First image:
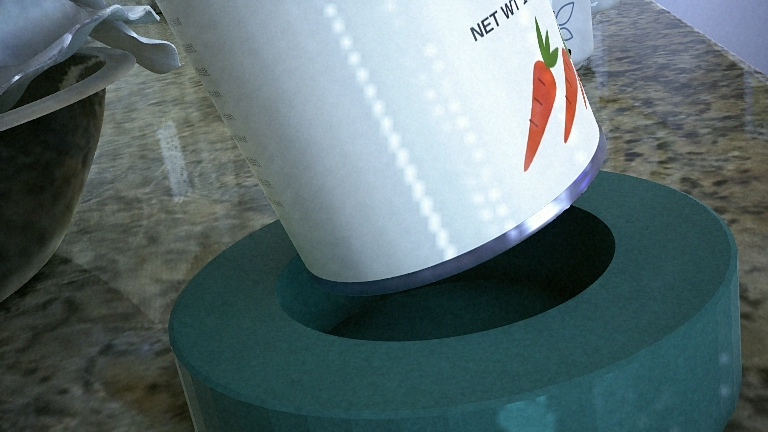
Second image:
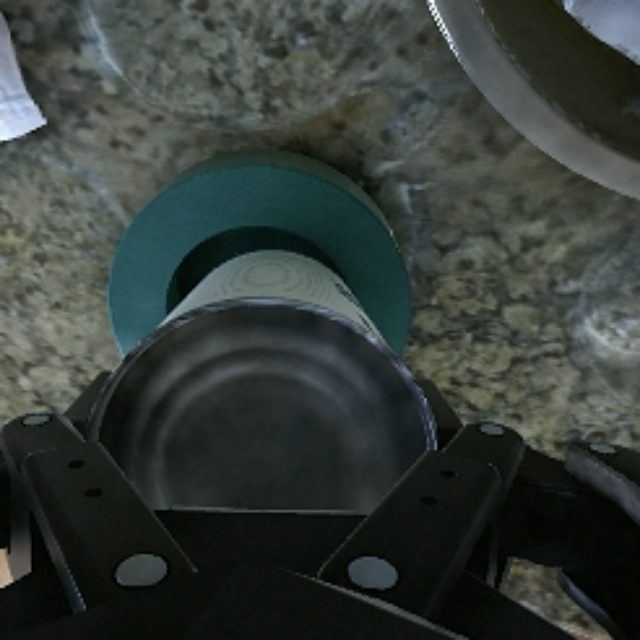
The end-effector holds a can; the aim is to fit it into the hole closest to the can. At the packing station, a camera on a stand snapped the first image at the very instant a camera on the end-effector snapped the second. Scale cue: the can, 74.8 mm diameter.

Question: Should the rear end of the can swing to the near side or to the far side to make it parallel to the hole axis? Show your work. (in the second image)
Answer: If it were straight, the can would be seen about 30° from end-on
It's seen about 14° from end-on
Its rear end leans 30 - 14 = 16° to the near side, so its leading end points to the far side
Final answer: far side

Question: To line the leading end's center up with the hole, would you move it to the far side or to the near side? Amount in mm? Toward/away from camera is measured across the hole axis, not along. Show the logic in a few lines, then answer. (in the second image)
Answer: The second image: leading end at (272, 341), hole at (258, 314)
The first image: leading end at (450, 198), hole at (441, 256)
Let g be the gap along the axis, d the offset away from the second image's camera, and s the offset to the right in the second image
s ≈ 7.0 mm
In the second image it looks 9.6 mm out along the axis: 0.47 g + 0.88 d - 0.03 s = 9.6
In the first image it looks 12.9 mm out along the axis: 0.92 g + 0.06 d + 0.39 s = 12.9
Solving: g = 10.7 mm, d = 5.4 mm
Final answer: near side, 5.4 mm
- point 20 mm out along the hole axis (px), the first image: (428, 174)
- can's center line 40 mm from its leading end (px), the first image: (376, 43)
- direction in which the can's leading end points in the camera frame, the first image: [0.43, 0.83, 0.36]
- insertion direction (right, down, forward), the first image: [0.17, 0.92, 0.34]
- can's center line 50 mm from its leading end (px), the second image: (269, 381)
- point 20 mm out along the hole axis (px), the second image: (254, 339)
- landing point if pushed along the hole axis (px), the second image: (274, 328)
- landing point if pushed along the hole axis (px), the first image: (456, 240)

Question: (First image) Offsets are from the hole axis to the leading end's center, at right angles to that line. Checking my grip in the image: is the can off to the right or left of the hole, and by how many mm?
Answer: Right, 4.1 mm
